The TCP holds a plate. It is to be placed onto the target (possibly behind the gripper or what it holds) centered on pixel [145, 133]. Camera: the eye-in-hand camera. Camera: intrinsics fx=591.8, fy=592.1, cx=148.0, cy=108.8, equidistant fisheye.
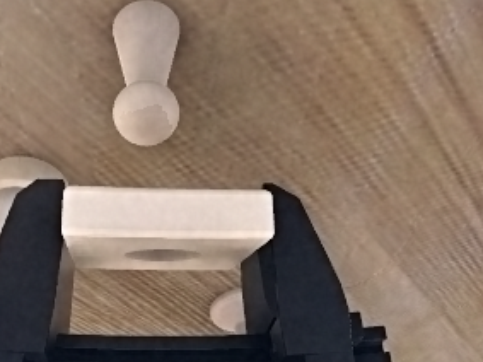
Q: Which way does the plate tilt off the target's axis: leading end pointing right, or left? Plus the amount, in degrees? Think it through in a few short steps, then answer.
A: Leading end at (161, 213)
10 mm back along its center line: (161, 254)
If it were straight, that would be at (162, 245)
The difference has a component of 0.6 px left
At about 4.36 px/mm, that's 0.6 / 4.36 = 0.1 mm
Its tail end leans asin(0.1 / 10) = 1° that way, so its leading end points right
So: 1° right
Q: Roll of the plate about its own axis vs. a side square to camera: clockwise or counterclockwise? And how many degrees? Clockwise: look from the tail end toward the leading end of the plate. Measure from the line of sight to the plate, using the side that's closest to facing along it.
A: 5° clockwise
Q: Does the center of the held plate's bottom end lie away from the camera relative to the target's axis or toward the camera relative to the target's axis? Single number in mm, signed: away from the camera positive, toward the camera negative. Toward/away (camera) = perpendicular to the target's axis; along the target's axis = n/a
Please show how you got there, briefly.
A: Leading end at (161, 213), target at (145, 133)
Gap along the axis ≈ 36.3 mm
Pushed straight on, it lands at (158, 120)
Its miss has a component of 13.1 px toward the camera
Scale that way ≈ 2.73 px/mm
Offset = 13.1 / 2.73 = 4.8 mm
So: -4.8
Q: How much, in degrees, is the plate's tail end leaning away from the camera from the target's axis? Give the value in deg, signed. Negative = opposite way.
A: 29
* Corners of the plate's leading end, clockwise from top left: (62, 183), (274, 187), (231, 233), (75, 231)
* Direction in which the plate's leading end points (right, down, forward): [0.01, -0.91, 0.40]
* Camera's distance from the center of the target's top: 17.1 cm
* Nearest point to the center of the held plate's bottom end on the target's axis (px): (145, 227)
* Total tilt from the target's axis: 29°
